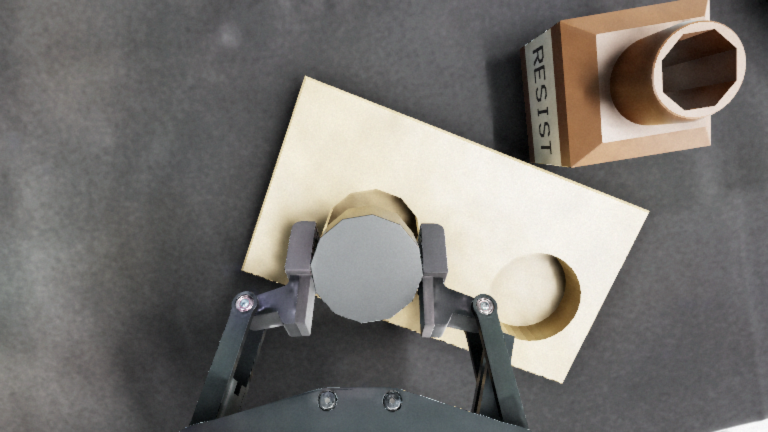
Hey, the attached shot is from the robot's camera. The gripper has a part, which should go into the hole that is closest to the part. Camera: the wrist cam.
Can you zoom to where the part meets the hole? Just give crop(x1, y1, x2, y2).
crop(300, 150, 480, 330)
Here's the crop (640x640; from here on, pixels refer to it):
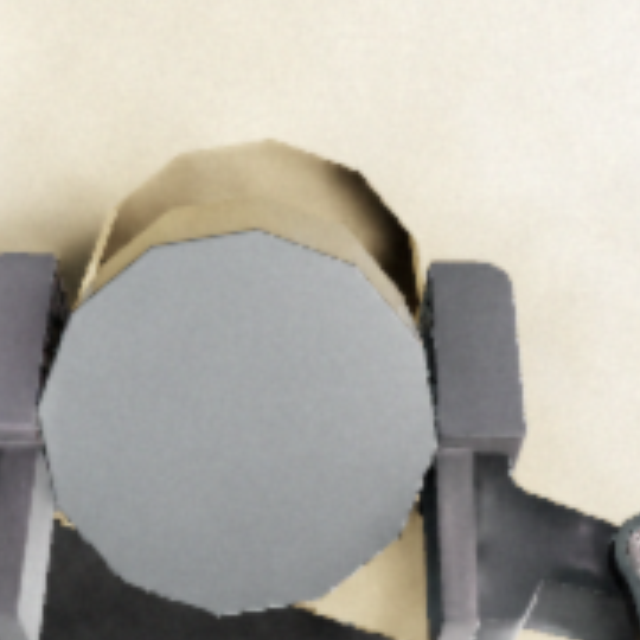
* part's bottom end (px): (244, 363)
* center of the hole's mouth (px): (255, 313)
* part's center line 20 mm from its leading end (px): (238, 420)
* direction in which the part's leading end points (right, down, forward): [-0.01, -0.16, 0.99]
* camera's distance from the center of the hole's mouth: 15.3 cm
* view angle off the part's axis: 15 degrees
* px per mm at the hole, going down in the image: 8.9
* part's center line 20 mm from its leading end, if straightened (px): (236, 424)
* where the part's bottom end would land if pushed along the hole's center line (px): (247, 339)
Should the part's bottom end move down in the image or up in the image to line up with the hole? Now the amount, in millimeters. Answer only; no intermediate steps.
up, 2.9 mm
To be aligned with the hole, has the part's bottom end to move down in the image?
no
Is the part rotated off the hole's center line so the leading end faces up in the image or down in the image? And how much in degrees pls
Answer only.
down, 1 degree
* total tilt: 1 degree
